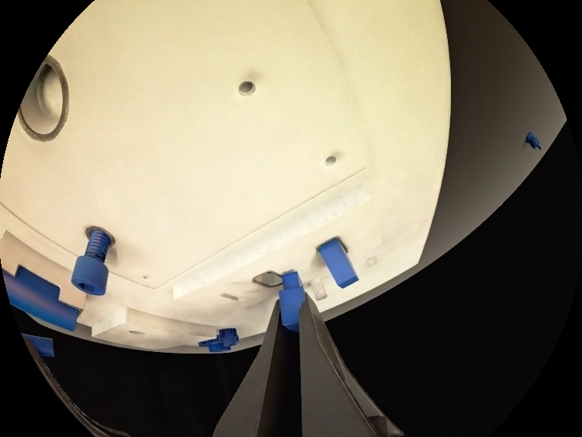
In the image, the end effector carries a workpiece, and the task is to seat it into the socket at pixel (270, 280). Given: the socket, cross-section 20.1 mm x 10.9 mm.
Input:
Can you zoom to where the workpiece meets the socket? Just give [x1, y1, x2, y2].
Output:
[210, 240, 340, 370]
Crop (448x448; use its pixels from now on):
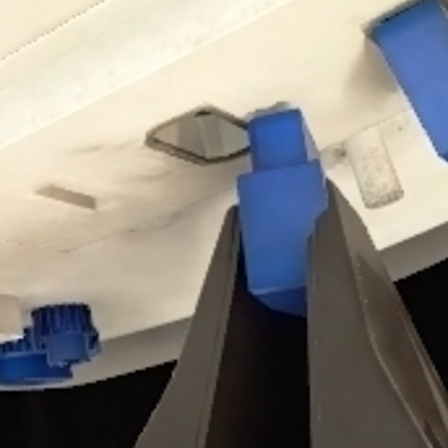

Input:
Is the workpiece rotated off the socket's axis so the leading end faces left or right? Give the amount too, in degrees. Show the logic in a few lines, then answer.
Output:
Leading end at (284, 138)
20 mm back along its center line: (303, 262)
If it were straight, that would be at (321, 260)
The difference has a component of 18.3 px left
At about 7.15 px/mm, that's 18.3 / 7.15 = 2.6 mm
Its tail end leans asin(2.6 / 20) = 7° that way, so its leading end points right
So: right, 7°

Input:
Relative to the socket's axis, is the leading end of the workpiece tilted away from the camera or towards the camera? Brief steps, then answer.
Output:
If it were straight, the workpiece would be seen about 69° from end-on
It's seen about 64° from end-on
Its tail end leans 69 - 64 = 5° towards the camera, so its leading end points away from the camera
So: away

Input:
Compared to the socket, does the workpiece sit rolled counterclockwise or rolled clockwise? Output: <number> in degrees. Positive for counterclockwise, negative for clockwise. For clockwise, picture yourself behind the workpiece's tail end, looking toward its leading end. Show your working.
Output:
Across its leading end, its midline runs from (258, 143) to (310, 132)
Matched to the socket, that would run from (261, 146) to (308, 129)
So it's rolled about 16° clockwise
So: -16

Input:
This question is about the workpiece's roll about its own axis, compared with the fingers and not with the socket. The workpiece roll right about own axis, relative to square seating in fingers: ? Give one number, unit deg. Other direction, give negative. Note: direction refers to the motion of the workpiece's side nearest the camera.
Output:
16

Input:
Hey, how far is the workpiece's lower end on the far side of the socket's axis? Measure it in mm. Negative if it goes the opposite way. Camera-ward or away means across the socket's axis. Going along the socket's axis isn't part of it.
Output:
-0.7

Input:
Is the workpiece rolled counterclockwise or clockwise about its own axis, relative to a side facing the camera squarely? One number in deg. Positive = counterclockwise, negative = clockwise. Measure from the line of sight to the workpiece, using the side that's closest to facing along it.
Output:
9
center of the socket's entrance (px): (209, 139)
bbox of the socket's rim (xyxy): [154, 111, 268, 160]
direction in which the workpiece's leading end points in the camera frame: [-0.13, -0.72, 0.69]
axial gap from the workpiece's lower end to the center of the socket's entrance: 3.1 mm
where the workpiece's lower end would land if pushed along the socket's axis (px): (279, 120)
